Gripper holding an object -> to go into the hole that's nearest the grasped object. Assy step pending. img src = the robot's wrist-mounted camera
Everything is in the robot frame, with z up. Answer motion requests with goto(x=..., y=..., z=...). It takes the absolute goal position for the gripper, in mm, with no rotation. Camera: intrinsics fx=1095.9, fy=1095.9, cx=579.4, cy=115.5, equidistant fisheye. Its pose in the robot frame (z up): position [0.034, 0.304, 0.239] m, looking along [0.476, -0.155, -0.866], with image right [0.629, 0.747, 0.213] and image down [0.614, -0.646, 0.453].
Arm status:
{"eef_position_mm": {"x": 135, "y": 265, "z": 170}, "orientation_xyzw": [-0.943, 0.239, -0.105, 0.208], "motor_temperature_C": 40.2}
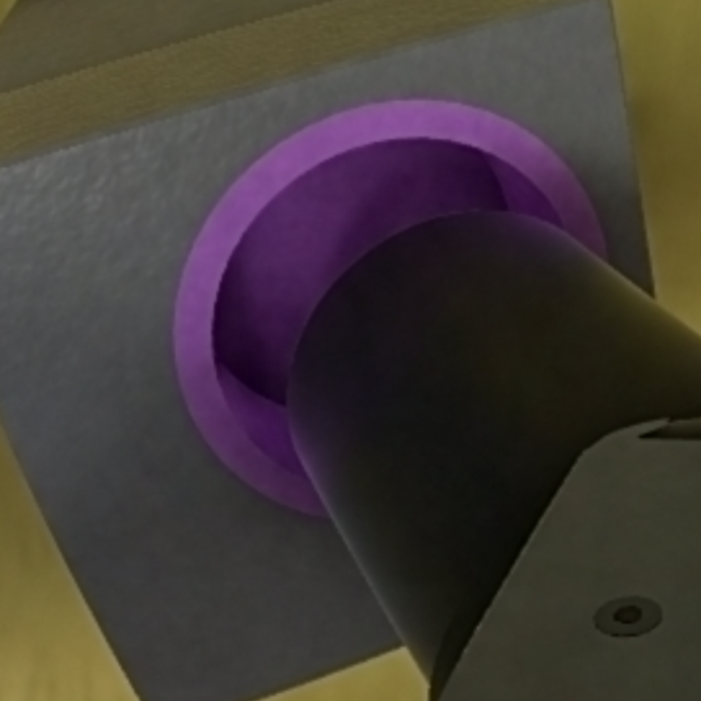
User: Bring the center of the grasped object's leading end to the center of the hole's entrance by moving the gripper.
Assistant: goto(x=127, y=263, z=164)
